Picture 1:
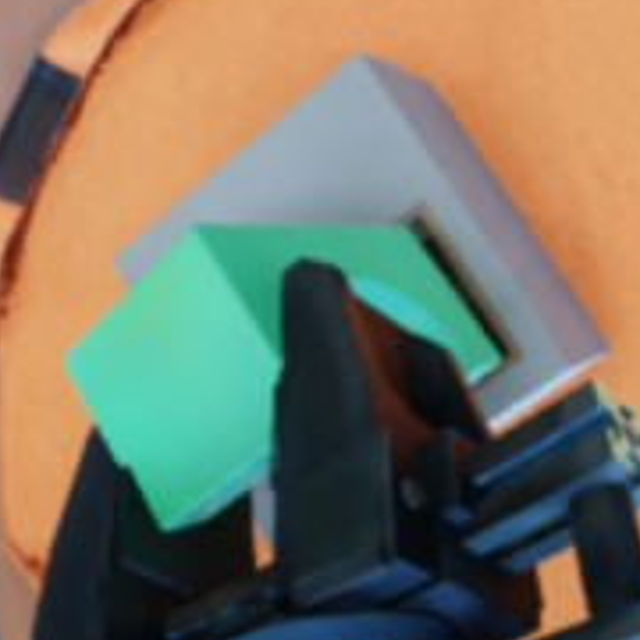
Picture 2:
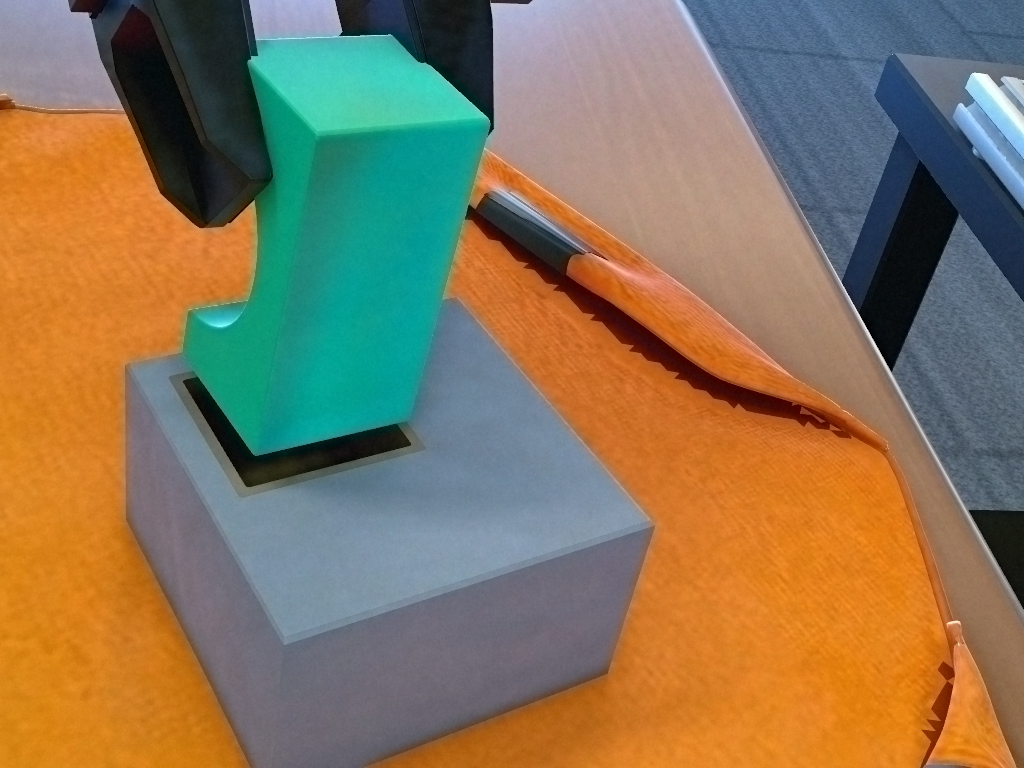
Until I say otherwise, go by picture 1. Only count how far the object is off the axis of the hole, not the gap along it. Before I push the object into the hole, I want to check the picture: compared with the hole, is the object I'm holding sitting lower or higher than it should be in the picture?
lower

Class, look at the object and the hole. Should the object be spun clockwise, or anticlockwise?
clockwise

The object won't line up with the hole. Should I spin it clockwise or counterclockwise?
Spin it 3.8° clockwise.

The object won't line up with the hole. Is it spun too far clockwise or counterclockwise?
It's spun 3.8° too far counterclockwise.

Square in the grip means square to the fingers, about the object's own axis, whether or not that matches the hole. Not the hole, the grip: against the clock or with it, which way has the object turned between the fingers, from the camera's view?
against

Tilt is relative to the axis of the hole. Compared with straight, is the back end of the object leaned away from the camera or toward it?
Away from the camera

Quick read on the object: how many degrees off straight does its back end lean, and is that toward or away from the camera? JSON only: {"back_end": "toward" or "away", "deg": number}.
{"back_end": "away", "deg": 5.1}

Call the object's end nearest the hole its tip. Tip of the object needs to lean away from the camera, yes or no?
Yes
